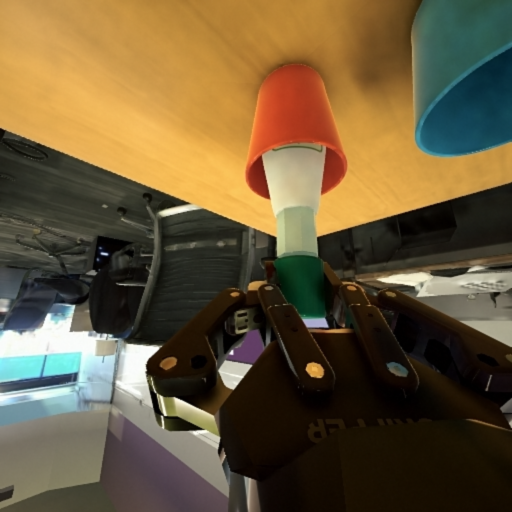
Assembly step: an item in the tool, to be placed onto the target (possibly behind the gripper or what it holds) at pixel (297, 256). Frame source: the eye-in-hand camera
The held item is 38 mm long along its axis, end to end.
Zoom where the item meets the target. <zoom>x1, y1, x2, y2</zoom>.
<zoom>250, 220, 360, 330</zoom>
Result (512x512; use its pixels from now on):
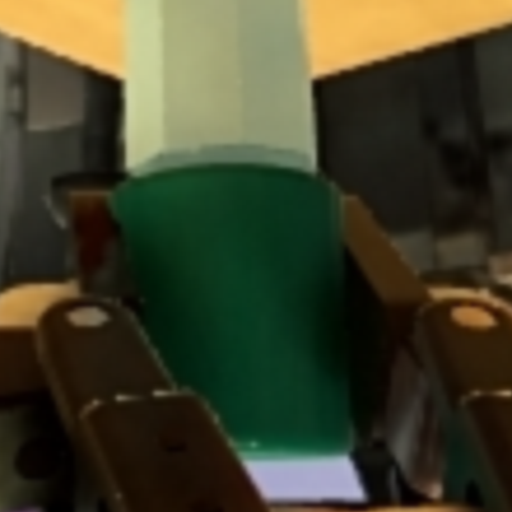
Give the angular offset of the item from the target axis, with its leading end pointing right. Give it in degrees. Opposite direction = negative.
1
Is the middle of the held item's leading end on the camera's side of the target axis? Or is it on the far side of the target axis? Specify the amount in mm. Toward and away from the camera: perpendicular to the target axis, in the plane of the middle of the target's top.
Hard to tell from this view: probably between 4.0 mm to the camera's side and 8.0 mm to the far side. I'd look again from closer, or from another side.
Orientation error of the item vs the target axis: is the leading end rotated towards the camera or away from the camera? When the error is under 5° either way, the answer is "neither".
neither
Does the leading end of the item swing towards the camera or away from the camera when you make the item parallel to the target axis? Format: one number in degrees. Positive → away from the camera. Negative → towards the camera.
-1
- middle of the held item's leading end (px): (223, 193)
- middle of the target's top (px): (221, 172)
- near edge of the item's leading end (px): (221, 158)
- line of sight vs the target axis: 74°
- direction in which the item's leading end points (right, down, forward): [0.03, -0.96, 0.29]
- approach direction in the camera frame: [0.00, -0.96, 0.28]
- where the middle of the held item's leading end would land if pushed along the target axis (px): (221, 168)
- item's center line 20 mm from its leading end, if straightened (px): (229, 326)
